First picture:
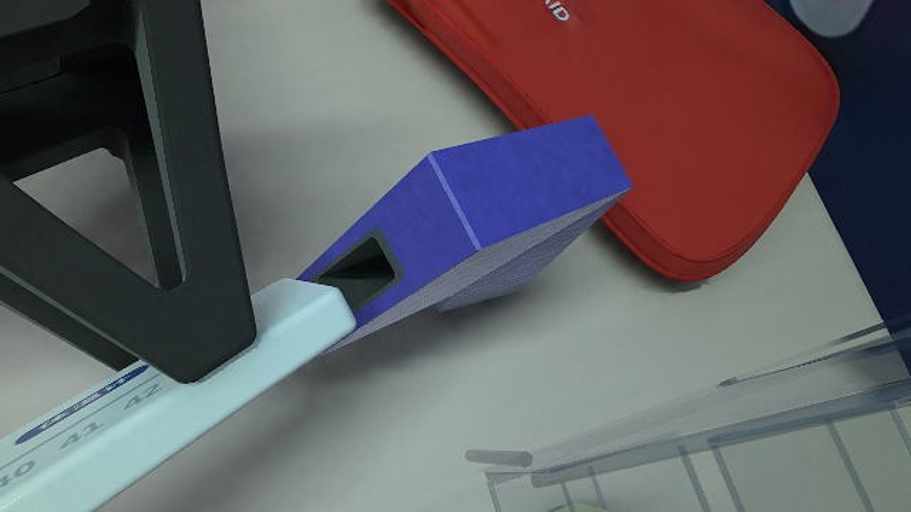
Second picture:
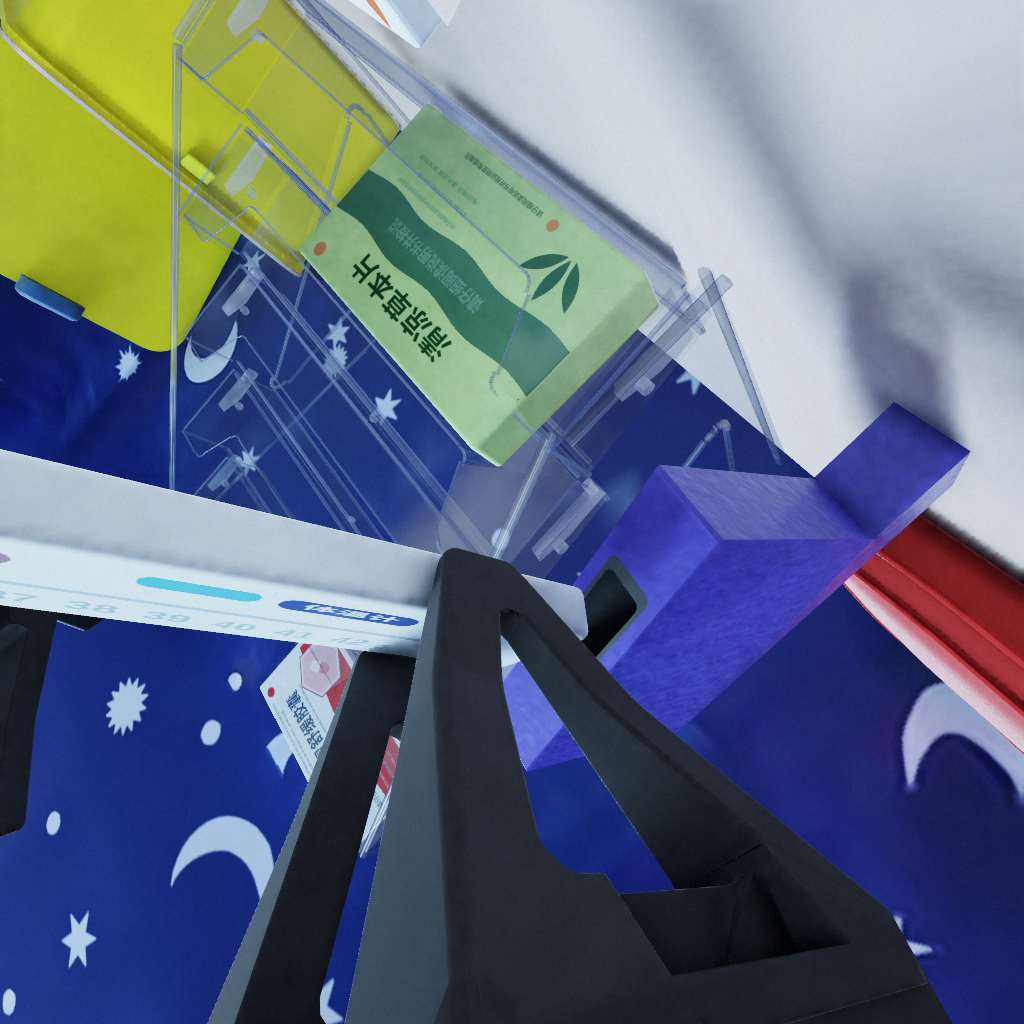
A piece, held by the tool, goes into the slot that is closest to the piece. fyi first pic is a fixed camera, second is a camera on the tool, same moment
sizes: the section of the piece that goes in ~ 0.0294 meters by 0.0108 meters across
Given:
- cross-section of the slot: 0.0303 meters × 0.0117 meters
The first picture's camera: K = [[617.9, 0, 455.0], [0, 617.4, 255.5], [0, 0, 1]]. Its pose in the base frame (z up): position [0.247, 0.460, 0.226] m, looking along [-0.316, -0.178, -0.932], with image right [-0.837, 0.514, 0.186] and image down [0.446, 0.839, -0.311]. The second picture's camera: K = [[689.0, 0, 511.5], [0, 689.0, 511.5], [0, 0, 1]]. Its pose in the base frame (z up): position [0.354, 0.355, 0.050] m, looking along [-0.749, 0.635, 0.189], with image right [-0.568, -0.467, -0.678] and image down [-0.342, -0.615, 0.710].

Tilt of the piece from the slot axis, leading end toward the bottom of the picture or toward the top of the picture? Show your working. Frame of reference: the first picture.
Leading end at [322, 297]
50 mm back along its center line: [93, 441]
If it were straight, that would be at [72, 394]
The difference has a component of 52.9 px toward the bottom of the picture
At about 5.84 px/mm, that's 52.9 / 5.84 = 9.1 mm
Its tail end leans asin(9.1 / 50) = 10° that way, so its leading end points toward the top of the picture
Final answer: up
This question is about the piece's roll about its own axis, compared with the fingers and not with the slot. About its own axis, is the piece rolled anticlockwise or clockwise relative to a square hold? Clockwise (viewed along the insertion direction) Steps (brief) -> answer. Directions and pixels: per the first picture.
Across its leading end, its midline runs from [312, 277] to [331, 317]
Square in the fingers, that would run from [309, 277] to [335, 316]
So it's rolled about 18° clockwise
Final answer: clockwise
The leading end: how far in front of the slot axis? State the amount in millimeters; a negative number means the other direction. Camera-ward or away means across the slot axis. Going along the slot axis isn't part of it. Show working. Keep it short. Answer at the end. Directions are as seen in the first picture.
The first picture: leading end at [322, 297], slot at [353, 278]
The second picture: leading end at [545, 632], slot at [588, 631]
Let g be the gap along the axis, d the offset away from the first picture's camera, and s the offset downward in the first picture
s ≈ 1.5 mm
In the first picture it looks 7.9 mm out along the axis: 0.84 g + 0.54 d = 7.9
In the second picture it looks 8.9 mm out along the axis: 0.73 g - 0.62 d + 0.28 s = 8.9
Solving: g = 10.4 mm, d = -1.5 mm
Final answer: +1.5
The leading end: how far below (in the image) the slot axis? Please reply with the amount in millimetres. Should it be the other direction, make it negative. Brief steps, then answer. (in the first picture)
Leading end at [322, 297], slot at [353, 278]
Gap along the axis ≈ 10.3 mm
Pushed straight in, it lands at [359, 283]
Its miss has a component of 6.6 px toward the bottom of the picture
Scale that way ≈ 4.29 px/mm
Offset = 6.6 / 4.29 = 1.5 mm
Final answer: +1.5
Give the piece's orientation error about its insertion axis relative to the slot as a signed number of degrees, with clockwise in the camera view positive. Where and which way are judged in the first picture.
22°
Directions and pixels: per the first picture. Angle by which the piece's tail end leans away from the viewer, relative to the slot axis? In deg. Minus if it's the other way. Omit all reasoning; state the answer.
+7
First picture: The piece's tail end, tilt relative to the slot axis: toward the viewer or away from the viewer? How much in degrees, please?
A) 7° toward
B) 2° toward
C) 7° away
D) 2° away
C
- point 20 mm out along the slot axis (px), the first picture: [278, 306]
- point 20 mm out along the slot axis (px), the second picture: [515, 640]
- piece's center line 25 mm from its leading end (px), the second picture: [446, 615]
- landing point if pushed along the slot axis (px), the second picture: [581, 628]
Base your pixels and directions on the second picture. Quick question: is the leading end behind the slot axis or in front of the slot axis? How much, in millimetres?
1.9 mm behind
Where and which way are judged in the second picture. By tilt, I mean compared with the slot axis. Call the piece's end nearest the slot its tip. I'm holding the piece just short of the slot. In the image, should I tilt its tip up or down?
Up
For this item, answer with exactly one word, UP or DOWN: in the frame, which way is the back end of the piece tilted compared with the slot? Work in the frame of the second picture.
UP
